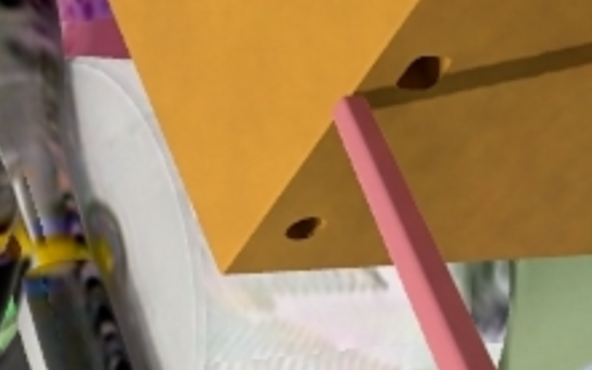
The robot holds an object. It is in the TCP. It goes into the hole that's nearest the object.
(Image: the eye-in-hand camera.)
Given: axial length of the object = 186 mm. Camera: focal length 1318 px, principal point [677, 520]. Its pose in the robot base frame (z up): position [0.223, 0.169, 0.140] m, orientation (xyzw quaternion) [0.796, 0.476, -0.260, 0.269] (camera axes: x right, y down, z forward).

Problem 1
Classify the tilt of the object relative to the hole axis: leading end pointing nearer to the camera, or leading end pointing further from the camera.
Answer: Further

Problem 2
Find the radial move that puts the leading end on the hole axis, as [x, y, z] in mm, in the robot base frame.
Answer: [0.0, 5.5, -5.9]

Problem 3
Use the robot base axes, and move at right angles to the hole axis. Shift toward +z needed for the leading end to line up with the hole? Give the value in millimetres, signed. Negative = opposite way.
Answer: -6

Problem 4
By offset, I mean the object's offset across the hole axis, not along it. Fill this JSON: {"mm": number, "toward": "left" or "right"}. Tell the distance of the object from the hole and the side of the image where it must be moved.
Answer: {"mm": 8, "toward": "right"}

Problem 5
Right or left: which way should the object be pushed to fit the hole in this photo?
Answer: It should be pushed to the right.

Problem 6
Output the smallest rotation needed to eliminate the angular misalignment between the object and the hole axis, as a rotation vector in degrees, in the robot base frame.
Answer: [0, 3, -5]

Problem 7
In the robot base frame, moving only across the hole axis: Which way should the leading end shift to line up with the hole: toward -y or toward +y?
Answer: +y
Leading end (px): [348, 106]
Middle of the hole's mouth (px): [423, 73]
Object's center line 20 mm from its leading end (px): [425, 275]
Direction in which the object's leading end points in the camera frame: [-0.42, -0.87, 0.26]
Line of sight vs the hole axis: 60 deg

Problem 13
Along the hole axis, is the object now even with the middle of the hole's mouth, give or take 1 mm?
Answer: Yes
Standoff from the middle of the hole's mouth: 0 mm
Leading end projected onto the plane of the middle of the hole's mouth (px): [347, 104]
